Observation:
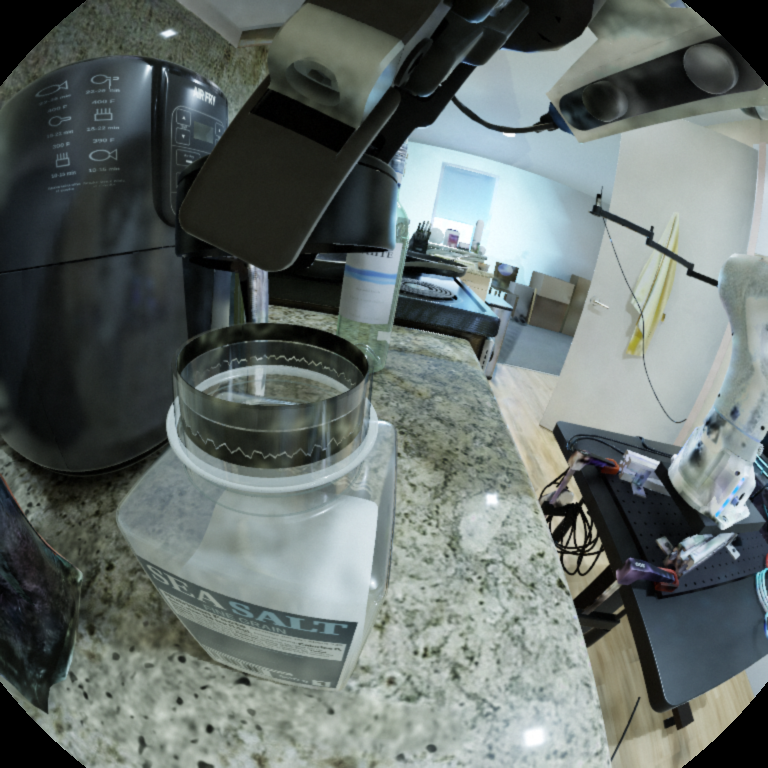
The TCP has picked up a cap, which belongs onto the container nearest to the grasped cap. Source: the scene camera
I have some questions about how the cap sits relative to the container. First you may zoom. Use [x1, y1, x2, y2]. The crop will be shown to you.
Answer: [100, 120, 520, 540]
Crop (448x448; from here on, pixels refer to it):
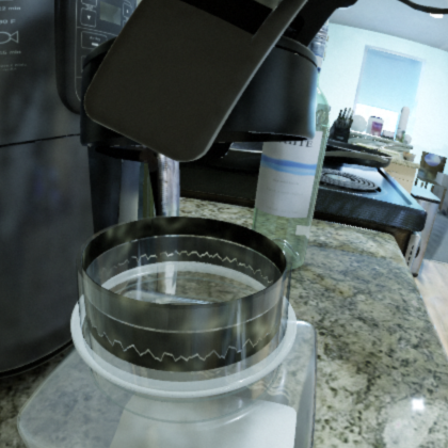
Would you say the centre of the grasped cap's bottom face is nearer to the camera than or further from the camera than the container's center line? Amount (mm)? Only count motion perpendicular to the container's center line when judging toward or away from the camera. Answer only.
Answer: 12.6 mm further
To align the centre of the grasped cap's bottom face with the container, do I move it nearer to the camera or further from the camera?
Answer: nearer
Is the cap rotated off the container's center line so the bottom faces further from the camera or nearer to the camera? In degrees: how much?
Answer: 9° nearer
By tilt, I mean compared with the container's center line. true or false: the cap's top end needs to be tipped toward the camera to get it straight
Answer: true
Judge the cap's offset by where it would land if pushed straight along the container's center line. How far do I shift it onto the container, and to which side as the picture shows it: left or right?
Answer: 1.3 mm to the left
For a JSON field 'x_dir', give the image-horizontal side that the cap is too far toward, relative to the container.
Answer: right
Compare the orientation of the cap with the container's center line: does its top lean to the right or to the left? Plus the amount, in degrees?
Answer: 5° left
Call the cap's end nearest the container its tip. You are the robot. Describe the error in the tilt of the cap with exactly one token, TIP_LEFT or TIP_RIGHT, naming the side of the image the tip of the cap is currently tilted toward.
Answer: TIP_RIGHT
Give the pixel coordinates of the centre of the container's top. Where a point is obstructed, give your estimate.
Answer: (184, 249)
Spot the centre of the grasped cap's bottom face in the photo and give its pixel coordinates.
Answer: (197, 139)
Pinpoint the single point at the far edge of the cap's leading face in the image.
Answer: (197, 143)
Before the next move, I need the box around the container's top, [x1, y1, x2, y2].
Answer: [75, 215, 292, 309]
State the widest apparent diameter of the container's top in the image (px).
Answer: 217
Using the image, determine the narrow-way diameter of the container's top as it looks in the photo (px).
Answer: 94
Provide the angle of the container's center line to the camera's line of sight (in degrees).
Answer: 66
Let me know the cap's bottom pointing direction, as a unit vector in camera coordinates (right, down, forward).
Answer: [-0.04, 0.94, 0.34]
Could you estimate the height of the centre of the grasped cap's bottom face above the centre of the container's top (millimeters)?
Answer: 23.0
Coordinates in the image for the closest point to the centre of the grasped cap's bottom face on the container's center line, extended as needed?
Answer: (191, 145)
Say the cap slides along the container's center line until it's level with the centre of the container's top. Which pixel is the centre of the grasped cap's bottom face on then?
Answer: (190, 229)
